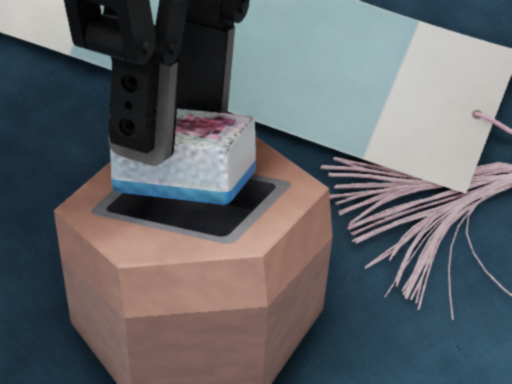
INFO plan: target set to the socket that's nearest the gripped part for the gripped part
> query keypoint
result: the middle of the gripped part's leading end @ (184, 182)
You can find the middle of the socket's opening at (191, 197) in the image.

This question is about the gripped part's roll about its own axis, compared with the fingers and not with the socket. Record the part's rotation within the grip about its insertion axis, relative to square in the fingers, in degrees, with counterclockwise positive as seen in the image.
+10°
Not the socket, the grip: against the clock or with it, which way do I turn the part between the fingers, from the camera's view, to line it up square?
with
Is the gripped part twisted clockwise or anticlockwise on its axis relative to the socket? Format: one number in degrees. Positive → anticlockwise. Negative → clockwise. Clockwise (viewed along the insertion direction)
12
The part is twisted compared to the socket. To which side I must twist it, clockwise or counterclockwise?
Clockwise
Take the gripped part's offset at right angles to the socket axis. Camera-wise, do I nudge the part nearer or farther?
nearer
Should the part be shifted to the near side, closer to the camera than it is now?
Yes
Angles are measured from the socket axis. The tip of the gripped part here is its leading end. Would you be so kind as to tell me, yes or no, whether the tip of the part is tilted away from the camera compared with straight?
No
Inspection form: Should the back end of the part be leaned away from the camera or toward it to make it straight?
The back end should be leaned 6° toward the camera.
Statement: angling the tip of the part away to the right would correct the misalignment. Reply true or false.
true
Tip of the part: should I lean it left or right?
Right.
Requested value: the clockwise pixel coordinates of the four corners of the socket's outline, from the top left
(102, 211), (158, 160), (279, 184), (225, 237)
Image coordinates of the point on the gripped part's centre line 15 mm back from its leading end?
(183, 142)
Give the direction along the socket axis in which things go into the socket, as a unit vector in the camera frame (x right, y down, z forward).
[0.08, 0.86, 0.50]
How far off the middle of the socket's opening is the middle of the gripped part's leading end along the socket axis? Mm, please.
4.1 mm
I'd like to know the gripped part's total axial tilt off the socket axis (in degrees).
8
